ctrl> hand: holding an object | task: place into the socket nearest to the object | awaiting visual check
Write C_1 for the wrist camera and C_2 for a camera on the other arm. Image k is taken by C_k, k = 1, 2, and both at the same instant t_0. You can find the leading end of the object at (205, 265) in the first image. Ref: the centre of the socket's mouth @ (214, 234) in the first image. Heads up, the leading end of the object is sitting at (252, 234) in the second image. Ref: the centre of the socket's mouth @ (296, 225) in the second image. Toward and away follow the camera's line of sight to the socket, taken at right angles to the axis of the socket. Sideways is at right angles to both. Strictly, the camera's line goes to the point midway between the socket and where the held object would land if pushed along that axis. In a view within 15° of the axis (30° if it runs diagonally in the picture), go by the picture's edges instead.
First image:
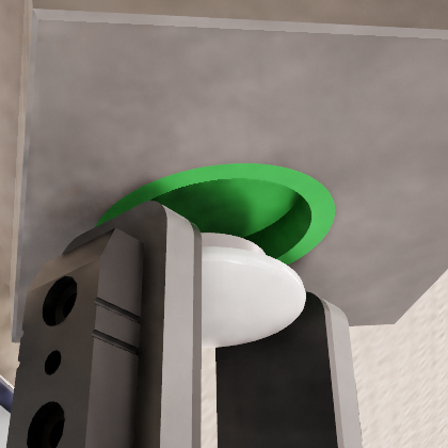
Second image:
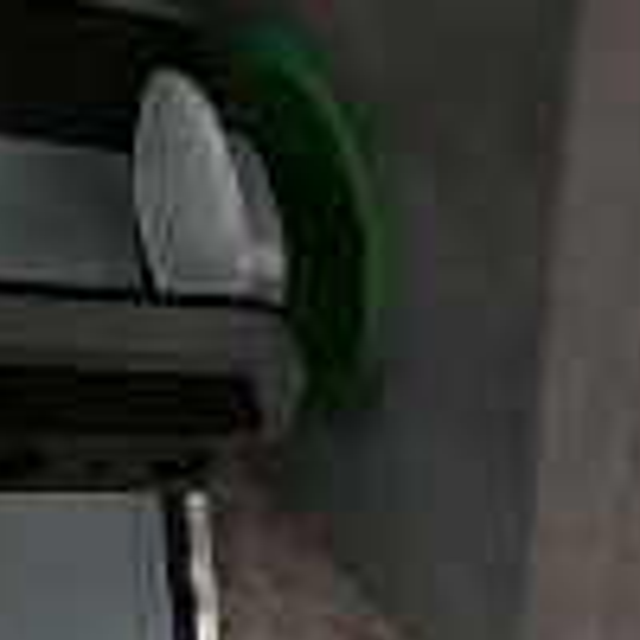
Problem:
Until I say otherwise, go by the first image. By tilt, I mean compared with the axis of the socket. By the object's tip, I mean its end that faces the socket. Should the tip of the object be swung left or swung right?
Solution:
It should be swung left.

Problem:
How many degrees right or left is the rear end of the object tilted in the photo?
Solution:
7° left.

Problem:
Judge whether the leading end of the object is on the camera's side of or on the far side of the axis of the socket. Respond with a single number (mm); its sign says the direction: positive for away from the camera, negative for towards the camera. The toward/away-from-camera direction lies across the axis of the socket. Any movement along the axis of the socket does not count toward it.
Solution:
1

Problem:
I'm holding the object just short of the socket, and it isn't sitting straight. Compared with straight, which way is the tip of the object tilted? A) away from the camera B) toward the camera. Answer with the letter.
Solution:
A
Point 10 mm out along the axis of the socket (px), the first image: (224, 292)
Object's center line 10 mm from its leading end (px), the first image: (206, 324)
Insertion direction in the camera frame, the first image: [-0.14, -0.85, 0.51]
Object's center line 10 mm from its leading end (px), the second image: (158, 223)
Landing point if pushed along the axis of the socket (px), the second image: (289, 235)
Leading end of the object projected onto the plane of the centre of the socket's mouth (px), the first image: (201, 240)
